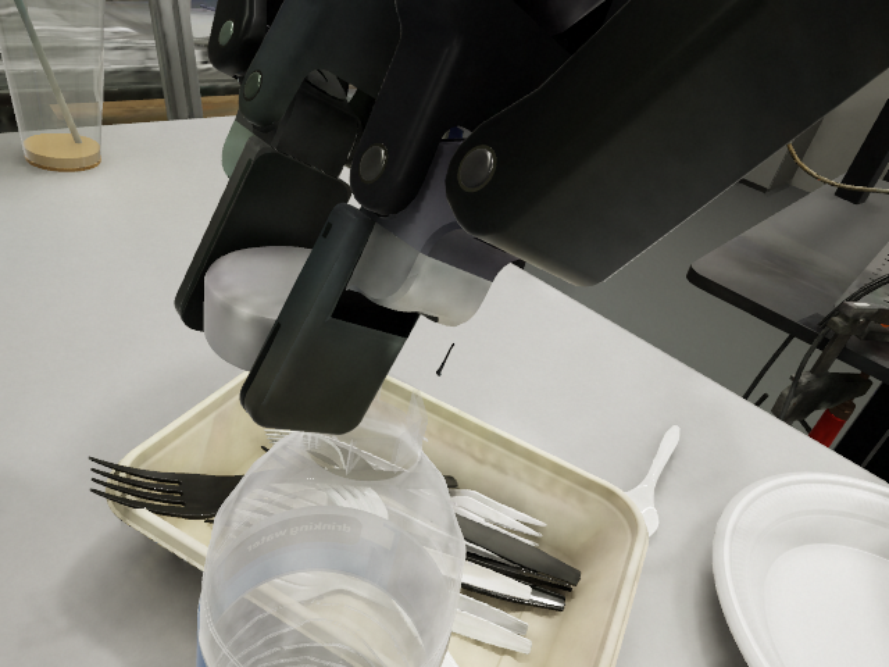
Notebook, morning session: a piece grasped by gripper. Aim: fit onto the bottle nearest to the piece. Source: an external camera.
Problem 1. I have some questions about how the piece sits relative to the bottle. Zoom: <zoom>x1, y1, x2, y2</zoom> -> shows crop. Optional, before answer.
<zoom>40, 207, 500, 667</zoom>
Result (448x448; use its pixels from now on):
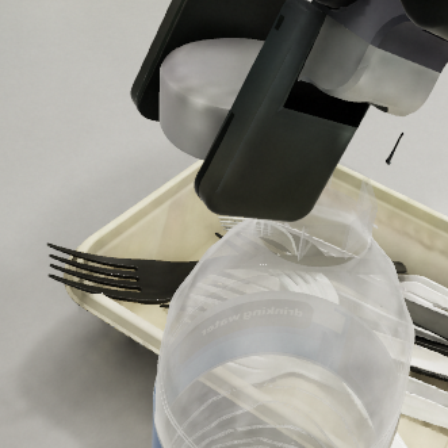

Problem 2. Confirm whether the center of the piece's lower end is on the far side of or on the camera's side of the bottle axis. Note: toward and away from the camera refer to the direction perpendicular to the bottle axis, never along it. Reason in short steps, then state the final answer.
Bottom at [240, 125], bottle at [320, 190]
Gap along the axis ≈ 12.3 mm
Pushed straight on, it lands at [235, 174]
Its miss has a component of 5.2 px away from the camera
Scale that way ≈ 3.16 px/mm
Offset = 5.2 / 3.16 = 1.6 mm
So: Far side

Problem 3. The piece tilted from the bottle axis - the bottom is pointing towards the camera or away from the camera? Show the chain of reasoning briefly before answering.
Bottom at [240, 125]
10 mm back along its center line: [244, 79]
If it were straight, that would be at [245, 80]
The difference has a component of 1.6 px away from the camera
At about 2.84 px/mm, that's 1.6 / 2.84 = 0.6 mm
Its rear end leans asin(0.6 / 10) = 3° that way, so its bottom points towards the camera
So: Towards

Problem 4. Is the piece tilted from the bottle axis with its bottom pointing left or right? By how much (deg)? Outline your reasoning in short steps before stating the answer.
Bottom at [240, 125]
10 mm back along its center line: [244, 79]
If it were straight, that would be at [245, 80]
The difference has a component of 1.1 px left
At about 5.57 px/mm, that's 1.1 / 5.57 = 0.2 mm
Its rear end leans asin(0.2 / 10) = 1° that way, so its bottom points right
So: Right, 1°

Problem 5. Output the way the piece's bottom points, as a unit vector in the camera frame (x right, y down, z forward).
[-0.19, 0.85, 0.49]

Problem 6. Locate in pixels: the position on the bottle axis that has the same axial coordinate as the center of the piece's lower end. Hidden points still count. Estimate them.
[330, 142]
